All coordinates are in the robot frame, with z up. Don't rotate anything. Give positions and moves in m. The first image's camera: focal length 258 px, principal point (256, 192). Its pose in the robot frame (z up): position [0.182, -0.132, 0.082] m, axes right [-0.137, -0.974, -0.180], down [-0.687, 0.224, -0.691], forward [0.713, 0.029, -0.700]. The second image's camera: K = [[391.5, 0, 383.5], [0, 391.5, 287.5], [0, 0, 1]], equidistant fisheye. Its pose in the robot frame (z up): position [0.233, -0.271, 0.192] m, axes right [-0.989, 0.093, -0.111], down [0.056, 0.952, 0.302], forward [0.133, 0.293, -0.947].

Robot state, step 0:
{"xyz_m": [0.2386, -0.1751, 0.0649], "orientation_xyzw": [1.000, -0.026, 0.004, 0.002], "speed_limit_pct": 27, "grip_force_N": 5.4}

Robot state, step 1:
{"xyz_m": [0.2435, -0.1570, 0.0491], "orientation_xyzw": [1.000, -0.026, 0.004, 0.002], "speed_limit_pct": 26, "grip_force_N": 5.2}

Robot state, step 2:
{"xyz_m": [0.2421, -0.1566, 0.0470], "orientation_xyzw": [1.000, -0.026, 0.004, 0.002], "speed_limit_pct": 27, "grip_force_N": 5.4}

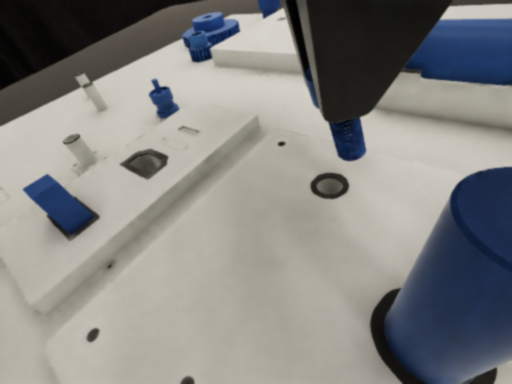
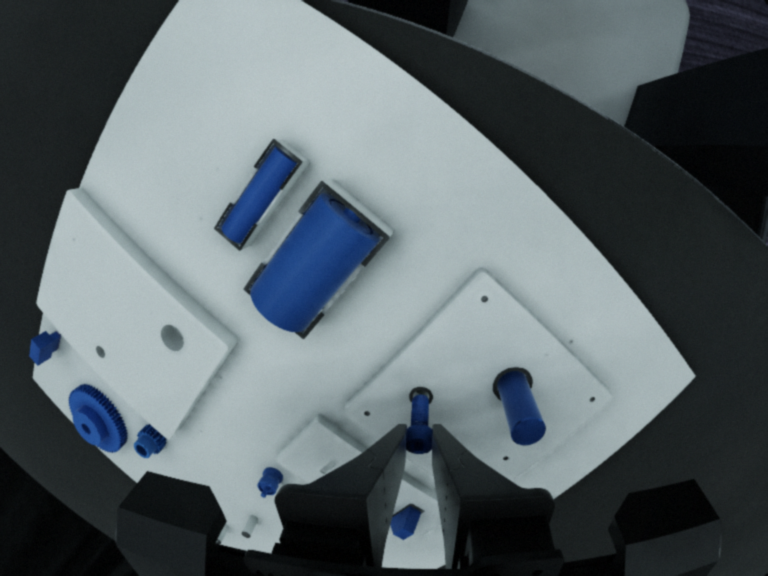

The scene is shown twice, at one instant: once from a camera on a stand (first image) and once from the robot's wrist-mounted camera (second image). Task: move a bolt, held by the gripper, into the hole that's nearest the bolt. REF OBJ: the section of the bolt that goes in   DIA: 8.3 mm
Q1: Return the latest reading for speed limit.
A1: 27%
